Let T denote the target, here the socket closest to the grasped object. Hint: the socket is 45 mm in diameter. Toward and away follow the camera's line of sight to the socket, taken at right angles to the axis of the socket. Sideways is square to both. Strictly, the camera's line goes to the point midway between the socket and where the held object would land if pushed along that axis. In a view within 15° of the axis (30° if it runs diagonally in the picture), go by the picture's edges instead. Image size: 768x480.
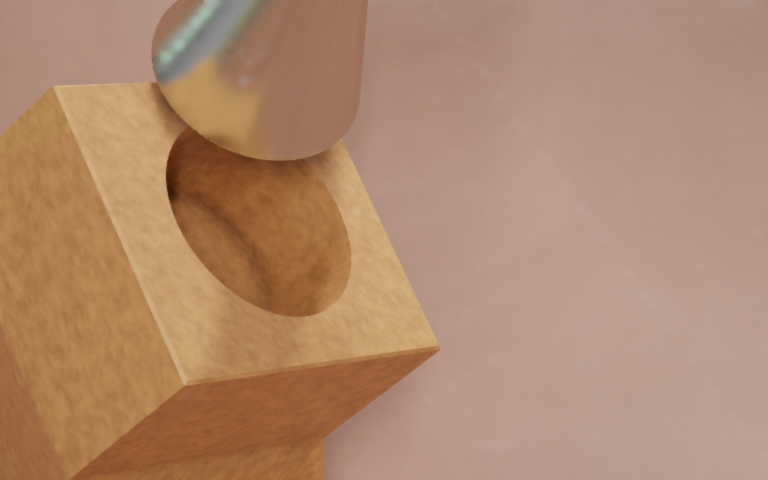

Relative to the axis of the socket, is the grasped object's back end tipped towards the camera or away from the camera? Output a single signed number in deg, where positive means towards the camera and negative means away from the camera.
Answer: +13
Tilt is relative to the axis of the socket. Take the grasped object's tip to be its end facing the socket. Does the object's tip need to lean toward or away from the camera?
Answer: It needs to lean toward the camera.
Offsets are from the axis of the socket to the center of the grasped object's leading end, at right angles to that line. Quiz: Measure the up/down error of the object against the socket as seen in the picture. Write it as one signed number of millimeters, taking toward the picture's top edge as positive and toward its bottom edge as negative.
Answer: +21.9 mm
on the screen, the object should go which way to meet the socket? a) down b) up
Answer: a
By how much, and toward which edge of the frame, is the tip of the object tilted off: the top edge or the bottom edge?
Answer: 14° toward the bottom edge
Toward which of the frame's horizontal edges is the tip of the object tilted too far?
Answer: Toward the bottom edge
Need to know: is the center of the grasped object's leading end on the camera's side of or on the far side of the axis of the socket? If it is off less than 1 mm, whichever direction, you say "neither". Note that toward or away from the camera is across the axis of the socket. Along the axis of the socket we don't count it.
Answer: far side
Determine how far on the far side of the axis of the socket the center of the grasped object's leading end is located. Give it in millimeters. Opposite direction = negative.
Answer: +17.9
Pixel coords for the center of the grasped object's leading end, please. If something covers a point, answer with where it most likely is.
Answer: [256, 72]
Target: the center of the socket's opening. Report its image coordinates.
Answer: [260, 216]
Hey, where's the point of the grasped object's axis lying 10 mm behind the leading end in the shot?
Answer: [271, 42]
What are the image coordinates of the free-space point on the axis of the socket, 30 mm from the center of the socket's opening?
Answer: [353, 137]
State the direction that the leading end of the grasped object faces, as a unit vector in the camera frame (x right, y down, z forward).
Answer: [-0.33, 0.55, 0.77]
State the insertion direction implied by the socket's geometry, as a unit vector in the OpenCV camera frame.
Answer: [-0.62, 0.50, 0.61]
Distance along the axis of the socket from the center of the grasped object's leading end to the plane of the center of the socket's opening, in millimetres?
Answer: 8.9 mm
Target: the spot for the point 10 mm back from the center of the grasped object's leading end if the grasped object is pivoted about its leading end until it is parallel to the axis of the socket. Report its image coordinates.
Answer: [286, 45]
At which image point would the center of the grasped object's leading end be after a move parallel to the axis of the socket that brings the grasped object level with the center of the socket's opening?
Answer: [229, 96]
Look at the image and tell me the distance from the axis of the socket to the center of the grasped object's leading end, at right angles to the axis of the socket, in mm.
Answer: 28.3
